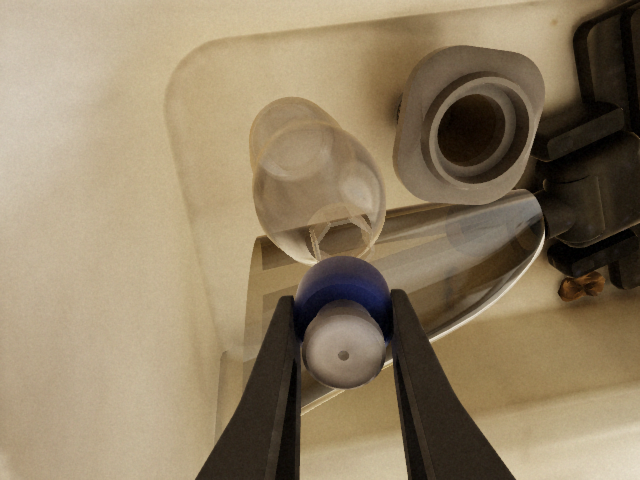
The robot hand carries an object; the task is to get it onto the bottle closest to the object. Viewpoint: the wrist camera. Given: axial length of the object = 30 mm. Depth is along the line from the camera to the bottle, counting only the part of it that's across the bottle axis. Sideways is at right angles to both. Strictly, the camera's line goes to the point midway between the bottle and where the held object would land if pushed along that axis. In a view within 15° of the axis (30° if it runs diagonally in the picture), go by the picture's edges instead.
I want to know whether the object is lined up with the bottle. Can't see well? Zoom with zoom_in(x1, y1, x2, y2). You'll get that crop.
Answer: zoom_in(240, 170, 480, 410)
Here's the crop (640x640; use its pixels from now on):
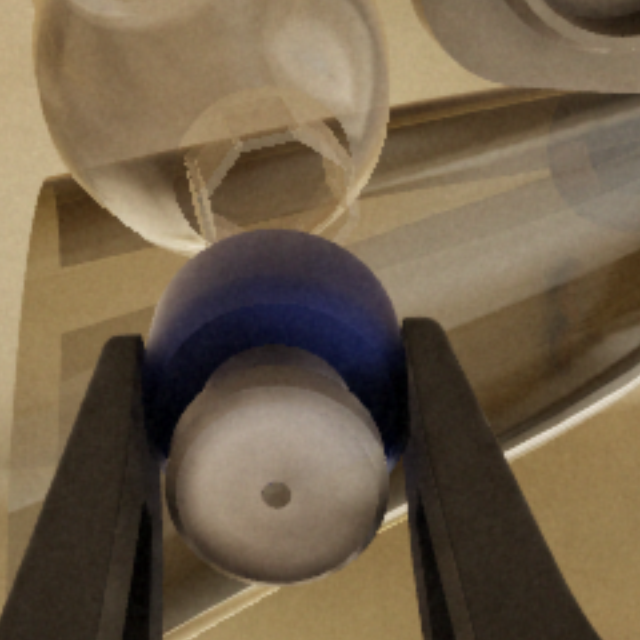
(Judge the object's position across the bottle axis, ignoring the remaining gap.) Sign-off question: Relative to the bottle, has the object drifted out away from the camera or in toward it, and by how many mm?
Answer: Out away from the camera, 1.6 mm
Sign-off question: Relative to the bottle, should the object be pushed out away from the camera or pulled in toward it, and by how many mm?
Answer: In toward the camera, 1.6 mm
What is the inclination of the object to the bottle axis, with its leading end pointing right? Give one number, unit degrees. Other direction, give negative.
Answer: 7
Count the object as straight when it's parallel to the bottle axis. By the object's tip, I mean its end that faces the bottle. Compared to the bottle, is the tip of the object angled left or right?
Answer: Right.
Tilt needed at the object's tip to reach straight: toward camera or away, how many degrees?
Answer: Toward, 12°
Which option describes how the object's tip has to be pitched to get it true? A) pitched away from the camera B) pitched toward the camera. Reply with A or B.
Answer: B
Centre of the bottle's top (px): (280, 207)
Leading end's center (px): (274, 348)
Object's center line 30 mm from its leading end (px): (276, 495)
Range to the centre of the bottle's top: 14.9 cm
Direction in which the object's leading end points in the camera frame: [0.04, -0.27, 0.96]
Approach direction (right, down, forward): [-0.15, -0.39, 0.91]
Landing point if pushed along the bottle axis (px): (233, 240)
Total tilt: 14 degrees
